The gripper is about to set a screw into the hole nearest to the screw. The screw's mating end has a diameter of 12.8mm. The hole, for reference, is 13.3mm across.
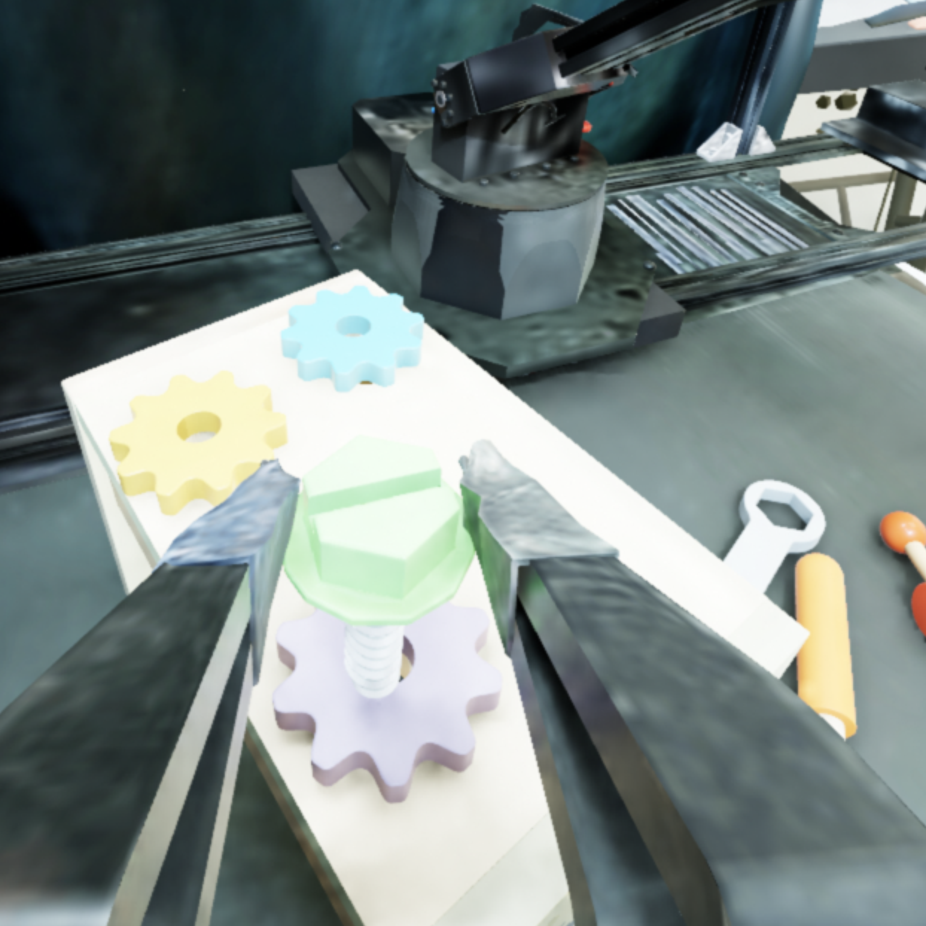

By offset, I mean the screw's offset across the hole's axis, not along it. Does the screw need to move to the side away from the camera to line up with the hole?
Yes

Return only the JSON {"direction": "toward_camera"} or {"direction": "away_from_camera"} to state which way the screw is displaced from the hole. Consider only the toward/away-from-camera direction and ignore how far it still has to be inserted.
{"direction": "toward_camera"}

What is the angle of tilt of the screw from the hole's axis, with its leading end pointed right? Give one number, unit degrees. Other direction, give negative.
-1

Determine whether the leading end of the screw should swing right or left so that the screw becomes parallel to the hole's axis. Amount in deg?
Right, 1°

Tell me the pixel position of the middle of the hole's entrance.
[386, 655]

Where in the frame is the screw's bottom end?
[375, 673]

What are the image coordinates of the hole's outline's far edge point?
[386, 628]

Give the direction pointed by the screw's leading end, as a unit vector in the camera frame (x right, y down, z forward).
[-0.05, 0.81, 0.58]

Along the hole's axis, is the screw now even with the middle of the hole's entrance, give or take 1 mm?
No

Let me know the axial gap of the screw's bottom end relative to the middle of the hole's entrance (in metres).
0.0091 m

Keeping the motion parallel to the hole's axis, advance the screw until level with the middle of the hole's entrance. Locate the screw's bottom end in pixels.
[374, 694]

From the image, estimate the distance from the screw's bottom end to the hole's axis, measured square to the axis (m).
0.0092 m
